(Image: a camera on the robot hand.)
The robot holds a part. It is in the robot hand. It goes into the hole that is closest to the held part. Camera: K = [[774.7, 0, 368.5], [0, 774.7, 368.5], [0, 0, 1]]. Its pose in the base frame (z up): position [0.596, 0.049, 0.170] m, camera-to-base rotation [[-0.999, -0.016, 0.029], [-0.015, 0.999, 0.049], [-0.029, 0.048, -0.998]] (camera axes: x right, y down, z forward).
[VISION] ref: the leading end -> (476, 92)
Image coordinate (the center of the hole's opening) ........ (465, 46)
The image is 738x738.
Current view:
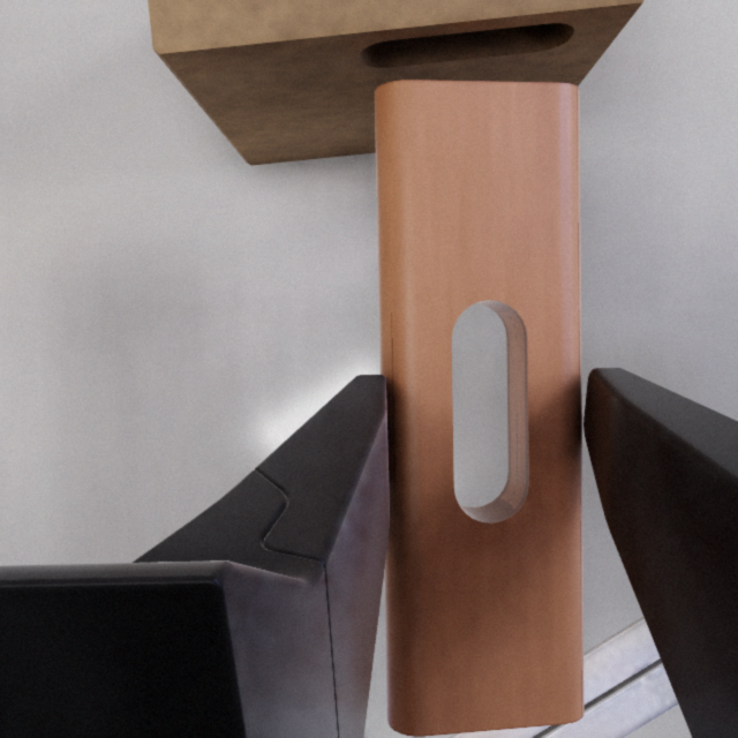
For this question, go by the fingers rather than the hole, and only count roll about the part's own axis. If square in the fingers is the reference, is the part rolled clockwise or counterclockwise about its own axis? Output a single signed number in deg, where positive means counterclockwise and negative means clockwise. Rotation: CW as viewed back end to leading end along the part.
-8
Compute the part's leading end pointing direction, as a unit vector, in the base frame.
[0.04, -1.00, 0.00]
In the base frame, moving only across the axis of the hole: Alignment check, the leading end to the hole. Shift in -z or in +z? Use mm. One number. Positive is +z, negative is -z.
-0.3
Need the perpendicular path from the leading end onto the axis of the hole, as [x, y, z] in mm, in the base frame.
[1.0, 0.1, -0.3]
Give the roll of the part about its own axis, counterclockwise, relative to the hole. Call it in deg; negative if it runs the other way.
-8
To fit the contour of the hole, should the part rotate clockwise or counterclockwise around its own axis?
Counterclockwise
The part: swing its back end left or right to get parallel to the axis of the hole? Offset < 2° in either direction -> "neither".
Right
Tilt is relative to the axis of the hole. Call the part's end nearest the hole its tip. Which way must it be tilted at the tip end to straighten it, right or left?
left
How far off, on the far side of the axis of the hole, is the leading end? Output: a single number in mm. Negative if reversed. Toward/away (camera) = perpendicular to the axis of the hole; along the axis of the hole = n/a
-0.2
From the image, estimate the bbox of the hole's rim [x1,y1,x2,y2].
[360, 23, 573, 67]
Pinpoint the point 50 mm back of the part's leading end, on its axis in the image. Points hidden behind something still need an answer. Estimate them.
(481, 447)
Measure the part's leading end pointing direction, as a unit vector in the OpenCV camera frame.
[-0.02, -1.00, -0.05]
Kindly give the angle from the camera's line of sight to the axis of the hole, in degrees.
71°
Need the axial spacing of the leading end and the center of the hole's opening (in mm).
6.5 mm
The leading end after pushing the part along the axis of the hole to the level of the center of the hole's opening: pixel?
(472, 45)
